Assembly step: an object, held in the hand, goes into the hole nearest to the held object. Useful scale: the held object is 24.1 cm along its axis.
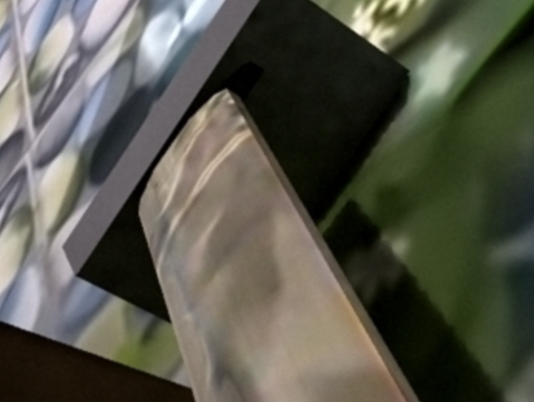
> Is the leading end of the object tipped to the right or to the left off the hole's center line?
Right
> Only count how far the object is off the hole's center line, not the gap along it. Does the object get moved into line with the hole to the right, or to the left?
right
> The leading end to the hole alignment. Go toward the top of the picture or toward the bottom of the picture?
Up
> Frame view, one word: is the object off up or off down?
down
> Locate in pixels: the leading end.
x=183, y=152
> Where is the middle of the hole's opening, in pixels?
x=207, y=127
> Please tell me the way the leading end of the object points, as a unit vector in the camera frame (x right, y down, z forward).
[-0.21, -0.41, 0.89]
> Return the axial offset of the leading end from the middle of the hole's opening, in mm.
4 mm
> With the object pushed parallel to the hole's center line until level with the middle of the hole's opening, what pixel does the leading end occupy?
x=179, y=147
